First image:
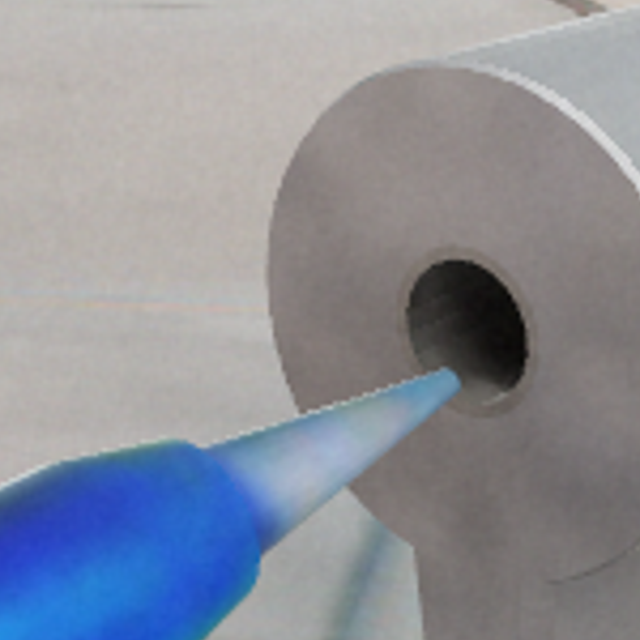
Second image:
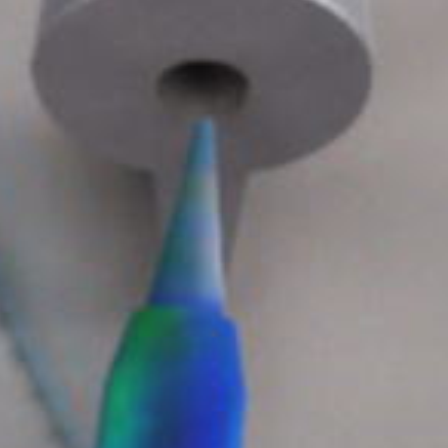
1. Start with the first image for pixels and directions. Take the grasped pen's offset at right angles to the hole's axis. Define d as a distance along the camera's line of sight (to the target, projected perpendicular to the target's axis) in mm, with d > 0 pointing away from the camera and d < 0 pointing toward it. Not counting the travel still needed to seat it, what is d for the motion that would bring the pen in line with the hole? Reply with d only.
-0.9
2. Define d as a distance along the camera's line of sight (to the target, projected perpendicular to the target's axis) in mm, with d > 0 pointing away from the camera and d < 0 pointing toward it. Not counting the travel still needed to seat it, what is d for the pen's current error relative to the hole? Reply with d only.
0.9
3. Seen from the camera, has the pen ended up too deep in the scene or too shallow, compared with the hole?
Too deep
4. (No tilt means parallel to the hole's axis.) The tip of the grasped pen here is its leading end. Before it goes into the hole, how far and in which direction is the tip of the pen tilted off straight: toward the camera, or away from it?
7° toward the camera
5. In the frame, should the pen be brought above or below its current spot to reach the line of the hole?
Above
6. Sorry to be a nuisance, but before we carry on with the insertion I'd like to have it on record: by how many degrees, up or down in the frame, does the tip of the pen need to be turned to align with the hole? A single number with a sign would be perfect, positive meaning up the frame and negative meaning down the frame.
-3°
